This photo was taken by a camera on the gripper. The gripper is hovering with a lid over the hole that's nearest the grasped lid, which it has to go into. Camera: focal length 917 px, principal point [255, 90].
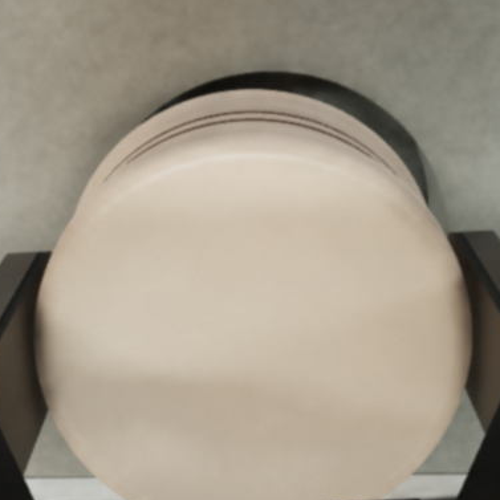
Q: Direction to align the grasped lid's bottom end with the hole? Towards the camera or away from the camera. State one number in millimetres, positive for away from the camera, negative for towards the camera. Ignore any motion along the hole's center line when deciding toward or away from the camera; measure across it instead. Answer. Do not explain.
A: -0.4
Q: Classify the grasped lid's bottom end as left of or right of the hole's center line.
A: Left
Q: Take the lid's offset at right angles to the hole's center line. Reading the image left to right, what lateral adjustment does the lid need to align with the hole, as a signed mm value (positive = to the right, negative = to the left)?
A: +3.4 mm
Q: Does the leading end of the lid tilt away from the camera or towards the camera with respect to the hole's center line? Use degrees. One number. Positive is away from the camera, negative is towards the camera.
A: -1
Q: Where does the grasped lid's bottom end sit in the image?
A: [252, 266]
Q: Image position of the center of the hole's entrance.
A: [269, 247]
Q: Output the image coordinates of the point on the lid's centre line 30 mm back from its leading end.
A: [253, 352]
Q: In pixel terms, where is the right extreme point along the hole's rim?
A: [448, 235]
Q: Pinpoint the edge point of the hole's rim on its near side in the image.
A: [258, 71]
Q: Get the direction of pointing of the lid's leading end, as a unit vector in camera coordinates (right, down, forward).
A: [-0.01, -0.23, 0.97]
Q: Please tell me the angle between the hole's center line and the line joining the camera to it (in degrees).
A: 23 degrees
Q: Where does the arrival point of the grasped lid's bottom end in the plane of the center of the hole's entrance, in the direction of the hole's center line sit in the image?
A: [251, 250]
